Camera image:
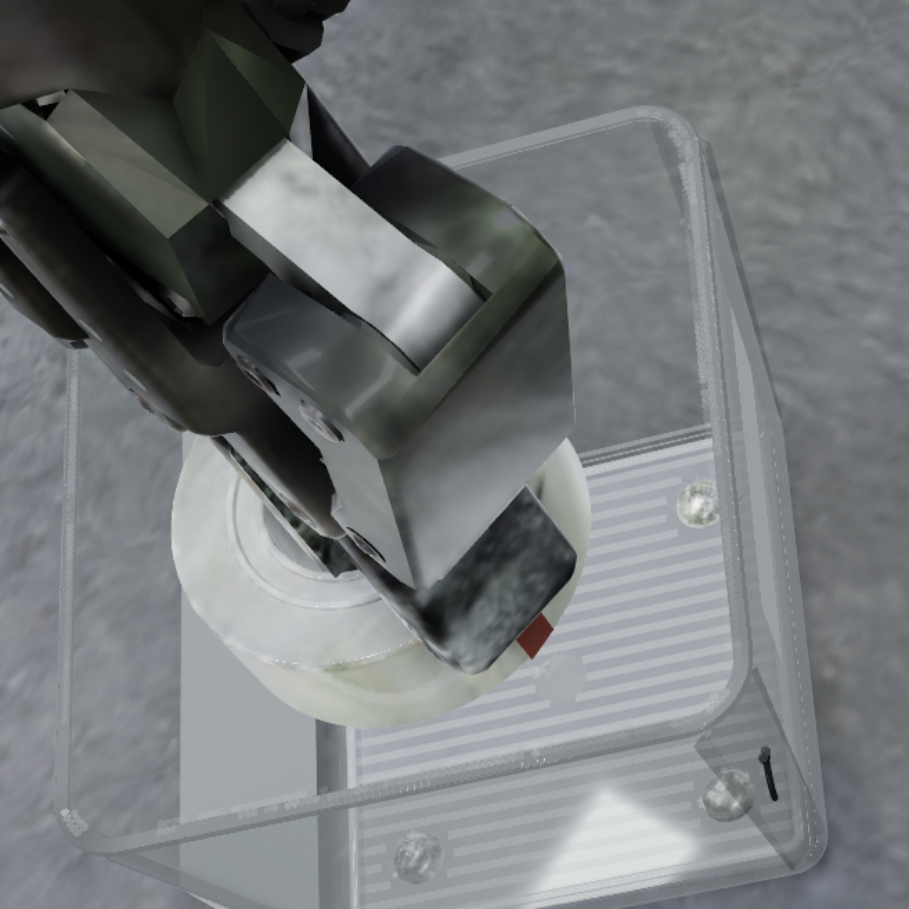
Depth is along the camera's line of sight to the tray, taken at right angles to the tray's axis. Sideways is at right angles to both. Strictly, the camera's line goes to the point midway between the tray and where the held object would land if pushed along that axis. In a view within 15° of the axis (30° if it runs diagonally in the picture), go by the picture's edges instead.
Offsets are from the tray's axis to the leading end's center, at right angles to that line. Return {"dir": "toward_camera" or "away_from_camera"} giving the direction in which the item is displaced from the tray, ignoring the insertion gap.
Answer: {"dir": "toward_camera"}
